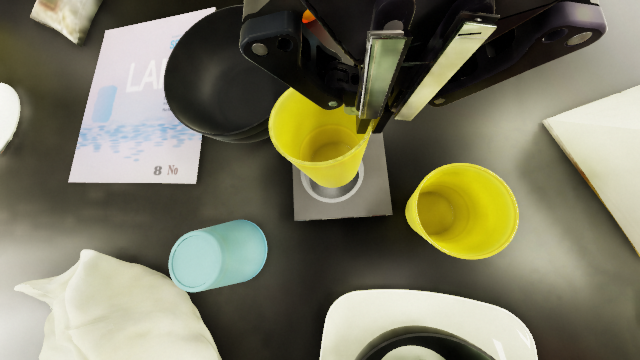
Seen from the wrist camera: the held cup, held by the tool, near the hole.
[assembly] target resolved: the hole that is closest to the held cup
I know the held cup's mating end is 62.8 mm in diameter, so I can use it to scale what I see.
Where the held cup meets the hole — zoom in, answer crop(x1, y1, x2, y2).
crop(270, 80, 420, 230)
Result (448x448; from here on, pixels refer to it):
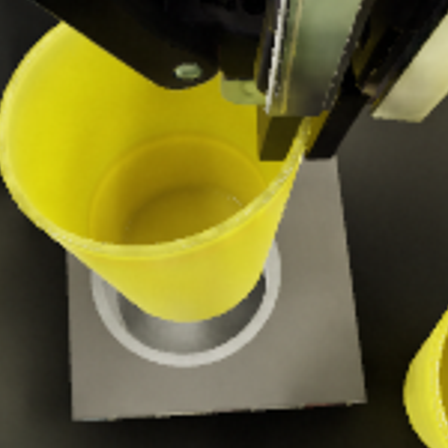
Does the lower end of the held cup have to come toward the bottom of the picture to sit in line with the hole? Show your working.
Leading end at (188, 251), hole at (183, 271)
Gap along the axis ≈ 14.1 mm
Pushed straight in, it lands at (192, 260)
Its miss has a component of 10.2 px toward the top of the picture
Scale that way ≈ 2.54 px/mm
Offset = 10.2 / 2.54 = 4.0 mm
=> yes
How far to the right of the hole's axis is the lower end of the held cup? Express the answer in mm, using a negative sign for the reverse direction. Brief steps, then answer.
Leading end at (188, 251), hole at (183, 271)
Gap along the axis ≈ 14.1 mm
Pushed straight in, it lands at (192, 260)
Its miss has a component of 8.4 px to the right
Scale that way ≈ 2.62 px/mm
Offset = 8.4 / 2.62 = 3.2 mm
=> 3.2
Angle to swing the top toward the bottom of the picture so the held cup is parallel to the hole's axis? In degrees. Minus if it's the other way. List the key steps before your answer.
Leading end at (188, 251)
50 mm back along its center line: (167, 178)
If it were straight, that would be at (173, 205)
The difference has a component of 27.6 px toward the top of the picture
At about 3.3 px/mm, that's 27.6 / 3.3 = 8.4 mm
Its top leans asin(8.4 / 50) = 10° that way, so its leading end points toward the bottom of the picture
=> 10
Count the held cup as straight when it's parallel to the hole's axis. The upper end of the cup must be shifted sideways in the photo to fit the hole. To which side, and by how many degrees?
Right, 2°
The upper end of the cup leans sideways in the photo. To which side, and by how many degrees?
Left, 2°
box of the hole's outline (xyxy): [102, 192, 267, 354]
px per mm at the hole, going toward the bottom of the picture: 2.6
